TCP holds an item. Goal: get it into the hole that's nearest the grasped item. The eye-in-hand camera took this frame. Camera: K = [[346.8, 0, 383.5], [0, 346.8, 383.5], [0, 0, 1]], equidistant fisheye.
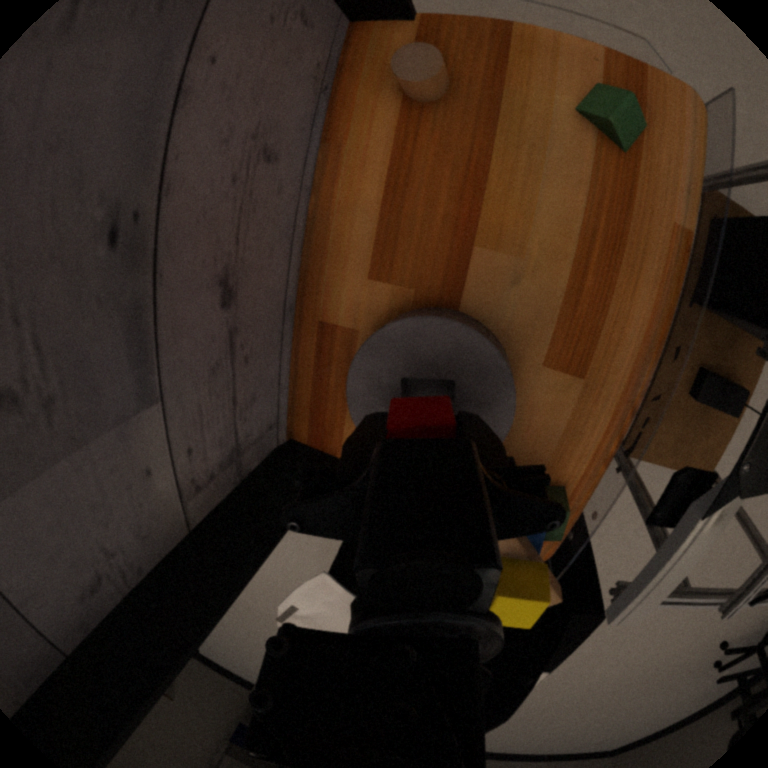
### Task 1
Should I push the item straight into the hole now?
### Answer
Not yet. Swing the item's rear end 11° left, pivoting on its leading end. Then push it straight in.

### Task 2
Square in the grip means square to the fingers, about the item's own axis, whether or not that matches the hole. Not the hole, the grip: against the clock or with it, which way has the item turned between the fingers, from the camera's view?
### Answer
against
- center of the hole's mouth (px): [427, 403]
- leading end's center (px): [421, 421]
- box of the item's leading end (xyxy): [390, 394, 450, 445]
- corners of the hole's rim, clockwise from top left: [400, 377], [455, 379], [453, 428], [402, 424]
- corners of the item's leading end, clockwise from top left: [390, 397], [449, 394], [450, 443], [395, 445]
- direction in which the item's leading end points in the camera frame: [0.09, -0.40, 0.91]
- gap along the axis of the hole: 21.8 mm
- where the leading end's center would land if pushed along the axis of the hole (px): [428, 403]
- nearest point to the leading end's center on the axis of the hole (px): [421, 420]
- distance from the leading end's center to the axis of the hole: 0.4 mm
